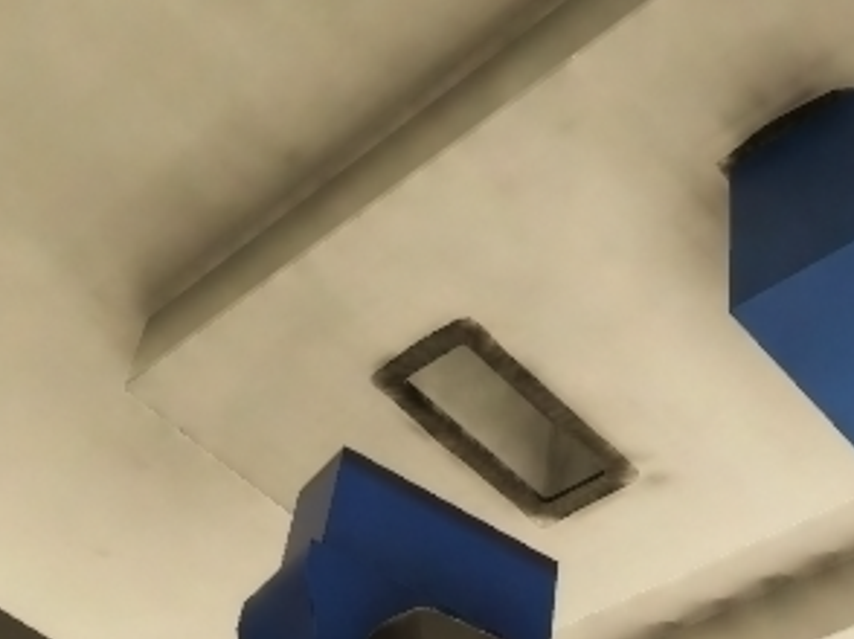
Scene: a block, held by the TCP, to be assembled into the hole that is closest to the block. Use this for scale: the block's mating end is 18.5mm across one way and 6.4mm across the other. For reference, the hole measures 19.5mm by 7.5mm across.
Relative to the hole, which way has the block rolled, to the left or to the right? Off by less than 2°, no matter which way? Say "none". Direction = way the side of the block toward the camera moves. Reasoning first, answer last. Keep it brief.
Across its leading end, its midline runs from (320, 468) to (533, 582)
Matched to the hole, that would run from (338, 455) to (515, 593)
So it's rolled about 12° to the left
Final answer: Left
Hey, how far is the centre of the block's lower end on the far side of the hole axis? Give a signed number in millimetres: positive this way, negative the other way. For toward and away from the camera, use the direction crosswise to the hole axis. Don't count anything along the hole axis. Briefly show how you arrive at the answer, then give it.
Leading end at (430, 527), hole at (506, 428)
Gap along the axis ≈ 23.3 mm
Pushed straight in, it lands at (468, 314)
Its miss has a component of 107.1 px nearer to the camera
Scale that way ≈ 8.67 px/mm
Offset = 107.1 / 8.67 = 12.4 mm
Final answer: -12.4
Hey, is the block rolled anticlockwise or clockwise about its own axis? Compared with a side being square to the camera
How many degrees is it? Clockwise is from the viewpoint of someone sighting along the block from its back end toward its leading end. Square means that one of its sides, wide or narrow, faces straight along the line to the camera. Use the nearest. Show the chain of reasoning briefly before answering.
Across its leading end, its midline runs from (320, 468) to (533, 582)
Square to the camera, that would run from (303, 505) to (557, 549)
So it's rolled about 28° clockwise
Final answer: 28° clockwise
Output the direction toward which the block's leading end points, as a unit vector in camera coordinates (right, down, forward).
[0.11, -0.79, 0.61]
